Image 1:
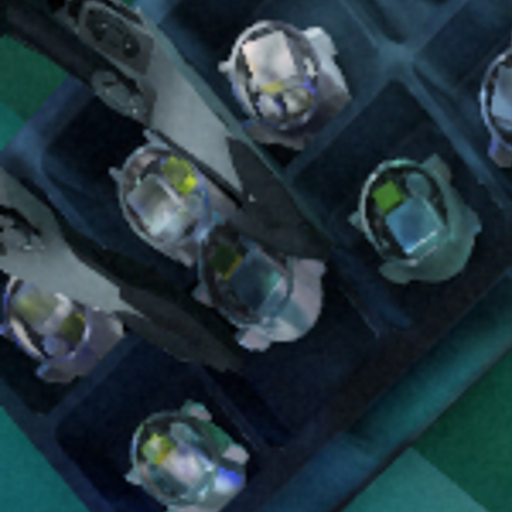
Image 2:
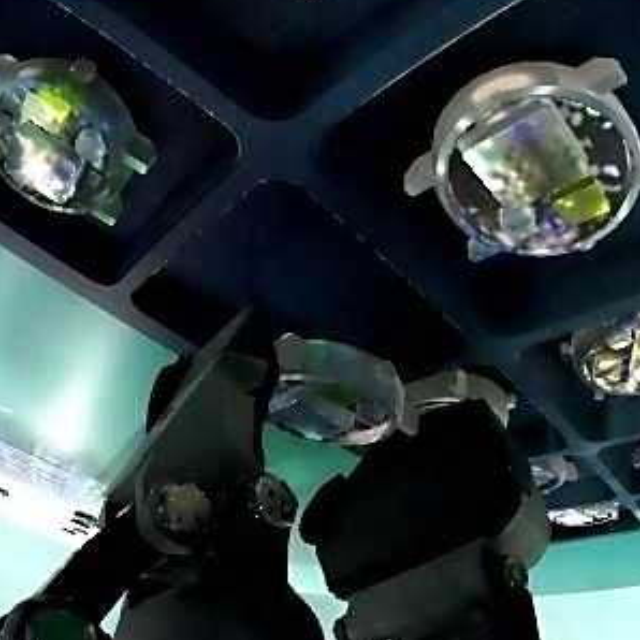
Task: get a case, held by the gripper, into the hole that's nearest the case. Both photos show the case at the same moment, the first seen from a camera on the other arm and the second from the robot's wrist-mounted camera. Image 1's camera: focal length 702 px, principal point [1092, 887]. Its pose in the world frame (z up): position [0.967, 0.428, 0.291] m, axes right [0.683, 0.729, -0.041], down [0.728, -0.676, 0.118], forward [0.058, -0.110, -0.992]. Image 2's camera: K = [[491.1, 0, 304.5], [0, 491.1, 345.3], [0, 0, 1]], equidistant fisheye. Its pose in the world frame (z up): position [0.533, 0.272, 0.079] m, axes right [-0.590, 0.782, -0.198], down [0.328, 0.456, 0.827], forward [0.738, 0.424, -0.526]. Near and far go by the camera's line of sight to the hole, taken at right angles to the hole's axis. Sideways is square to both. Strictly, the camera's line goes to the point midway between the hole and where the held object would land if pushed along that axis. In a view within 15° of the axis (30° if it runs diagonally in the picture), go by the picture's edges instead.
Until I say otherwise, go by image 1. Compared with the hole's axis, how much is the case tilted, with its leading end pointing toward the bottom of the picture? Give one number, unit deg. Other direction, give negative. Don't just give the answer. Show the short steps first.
Leading end at [278, 290]
10 mm back along its center line: [244, 269]
If it were straight, that would be at [244, 269]
The difference has a component of 0.2 px toward the bottom of the picture
At about 2.92 px/mm, that's 0.2 / 2.92 = 0.1 mm
Its back end leans asin(0.1 / 10) = 1° that way, so its leading end points toward the top of the picture
Answer: -1
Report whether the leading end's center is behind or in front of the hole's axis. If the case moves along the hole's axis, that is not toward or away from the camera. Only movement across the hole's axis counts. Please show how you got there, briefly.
Image 1: leading end at [278, 290], hole at [273, 330]
Image 2: leading end at [329, 379], hole at [290, 322]
Let g be the gap along the axis, d the offset away from image 1's camera, and s the offset downward in image 1
s ≈ -13.8 mm
In image 1 it looks 1.9 mm out along the axis: 0.8 g + 0.6 d + 0.01 s = 1.9
In image 2 it looks 10.7 mm out along the axis: 0.83 g - 0.55 d - 0.1 s = 10.7
Solving: g = 7.2 mm, d = -6.1 mm
Answer: In front
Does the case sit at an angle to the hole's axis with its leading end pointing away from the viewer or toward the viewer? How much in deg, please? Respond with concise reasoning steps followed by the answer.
If it were straight, the case would be seen about 53° from end-on
It's seen about 54° from end-on
Its back end leans 54 - 53 = 1° away from the viewer, so its leading end points toward the viewer
Answer: 1° toward
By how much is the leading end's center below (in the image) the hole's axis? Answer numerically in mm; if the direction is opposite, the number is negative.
-13.8
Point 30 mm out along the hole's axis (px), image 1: [166, 270]
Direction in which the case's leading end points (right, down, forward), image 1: [0.05, -0.12, 0.99]
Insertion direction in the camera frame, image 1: [0.04, -0.12, 0.99]
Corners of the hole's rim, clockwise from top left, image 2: [124, 300], [277, 168], [478, 349], [298, 405]
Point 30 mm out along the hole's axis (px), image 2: [259, 441]
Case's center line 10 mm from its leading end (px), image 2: [321, 415]
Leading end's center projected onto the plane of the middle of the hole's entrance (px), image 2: [334, 354]
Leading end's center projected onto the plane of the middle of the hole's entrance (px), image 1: [301, 304]
